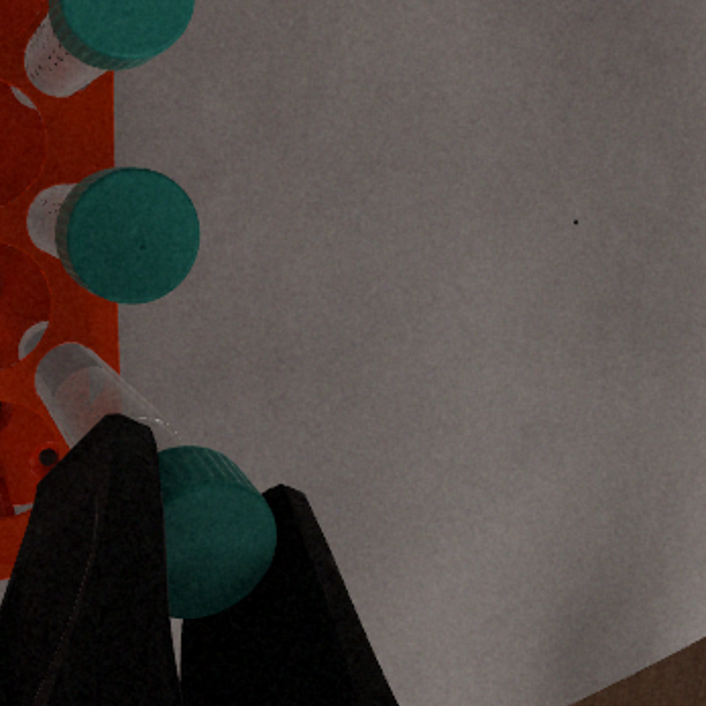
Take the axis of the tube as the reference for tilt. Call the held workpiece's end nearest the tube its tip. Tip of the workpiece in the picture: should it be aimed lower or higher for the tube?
lower
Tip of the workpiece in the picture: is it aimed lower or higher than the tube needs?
higher
